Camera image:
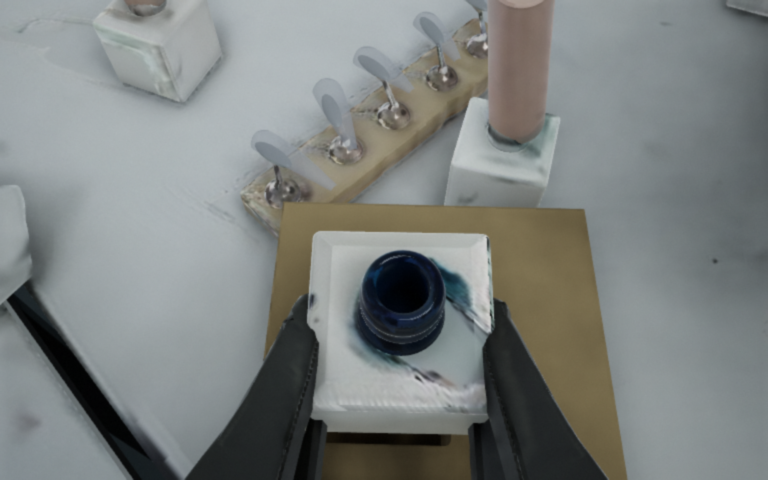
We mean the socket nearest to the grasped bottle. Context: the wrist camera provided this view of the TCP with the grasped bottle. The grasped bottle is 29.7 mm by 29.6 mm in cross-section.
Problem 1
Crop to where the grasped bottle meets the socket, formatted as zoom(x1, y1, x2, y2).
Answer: zoom(190, 110, 560, 480)
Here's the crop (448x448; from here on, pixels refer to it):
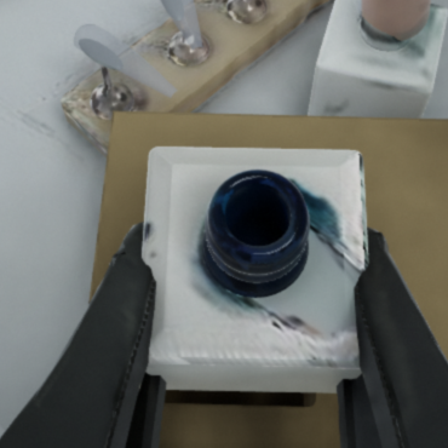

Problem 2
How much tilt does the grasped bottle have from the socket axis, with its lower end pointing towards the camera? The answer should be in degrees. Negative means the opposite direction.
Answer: -6

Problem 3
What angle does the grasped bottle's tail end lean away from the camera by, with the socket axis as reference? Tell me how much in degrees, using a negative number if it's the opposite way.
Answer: -6

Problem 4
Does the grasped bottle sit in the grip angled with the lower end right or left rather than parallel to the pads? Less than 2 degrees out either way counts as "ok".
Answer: ok

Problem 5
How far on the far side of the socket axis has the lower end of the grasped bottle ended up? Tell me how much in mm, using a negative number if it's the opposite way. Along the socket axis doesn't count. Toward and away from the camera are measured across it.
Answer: -3

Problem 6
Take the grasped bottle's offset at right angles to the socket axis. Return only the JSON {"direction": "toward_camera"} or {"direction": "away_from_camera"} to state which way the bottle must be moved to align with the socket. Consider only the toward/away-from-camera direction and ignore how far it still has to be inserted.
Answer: {"direction": "away_from_camera"}

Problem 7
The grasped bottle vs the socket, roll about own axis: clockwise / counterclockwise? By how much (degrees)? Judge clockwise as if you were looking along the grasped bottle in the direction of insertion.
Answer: 0 degrees
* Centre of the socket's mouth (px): (231, 320)
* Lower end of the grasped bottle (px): (251, 297)
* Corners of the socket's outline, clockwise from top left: (155, 243), (311, 247), (316, 407), (142, 402)
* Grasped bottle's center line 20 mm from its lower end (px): (253, 263)
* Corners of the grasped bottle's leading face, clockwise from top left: (165, 210), (339, 213), (346, 394), (154, 390)
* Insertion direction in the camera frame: [-0.01, 0.50, 0.86]
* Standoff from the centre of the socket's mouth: 22 mm
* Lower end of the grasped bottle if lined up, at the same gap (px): (232, 279)
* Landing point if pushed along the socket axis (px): (248, 337)
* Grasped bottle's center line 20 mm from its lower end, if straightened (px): (255, 248)
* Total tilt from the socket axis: 6 degrees
